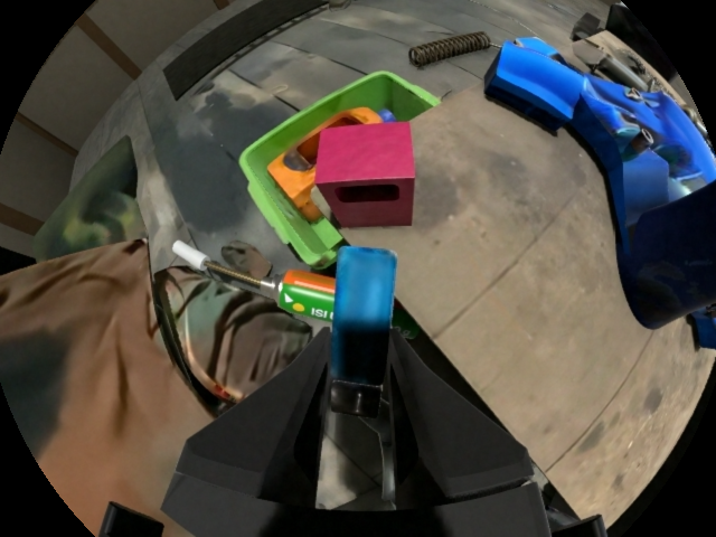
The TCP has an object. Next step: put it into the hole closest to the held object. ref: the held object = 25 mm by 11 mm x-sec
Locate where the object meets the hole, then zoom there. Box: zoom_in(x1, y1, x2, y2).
zoom_in(180, 117, 600, 537)
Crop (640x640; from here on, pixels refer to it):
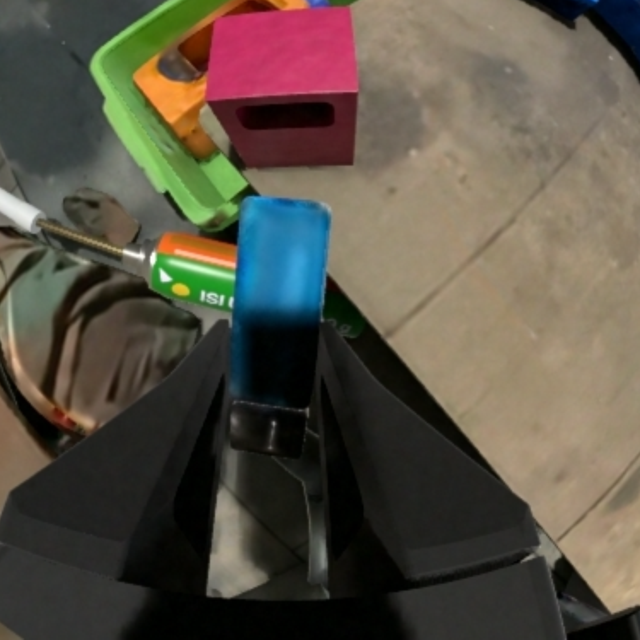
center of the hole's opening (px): [286, 116]
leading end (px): [287, 199]
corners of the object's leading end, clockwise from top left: [241, 194], [331, 201], [331, 204], [249, 197]
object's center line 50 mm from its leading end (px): [272, 371]
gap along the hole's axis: 28 mm
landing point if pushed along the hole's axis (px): [289, 110]
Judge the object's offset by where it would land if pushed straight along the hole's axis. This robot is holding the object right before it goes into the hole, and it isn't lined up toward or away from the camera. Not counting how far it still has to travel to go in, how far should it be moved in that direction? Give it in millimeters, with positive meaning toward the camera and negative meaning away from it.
-4 mm
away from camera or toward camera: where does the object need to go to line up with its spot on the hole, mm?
away from camera, 4 mm
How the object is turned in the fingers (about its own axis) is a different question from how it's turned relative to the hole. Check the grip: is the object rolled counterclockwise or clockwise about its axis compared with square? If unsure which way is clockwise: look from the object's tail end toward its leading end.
counterclockwise
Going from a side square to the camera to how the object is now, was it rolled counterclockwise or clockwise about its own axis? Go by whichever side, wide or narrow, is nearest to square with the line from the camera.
counterclockwise
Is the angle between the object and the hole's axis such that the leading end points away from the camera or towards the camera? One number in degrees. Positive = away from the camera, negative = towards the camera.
-12.8
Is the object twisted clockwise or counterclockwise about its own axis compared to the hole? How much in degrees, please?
clockwise, 1.1°
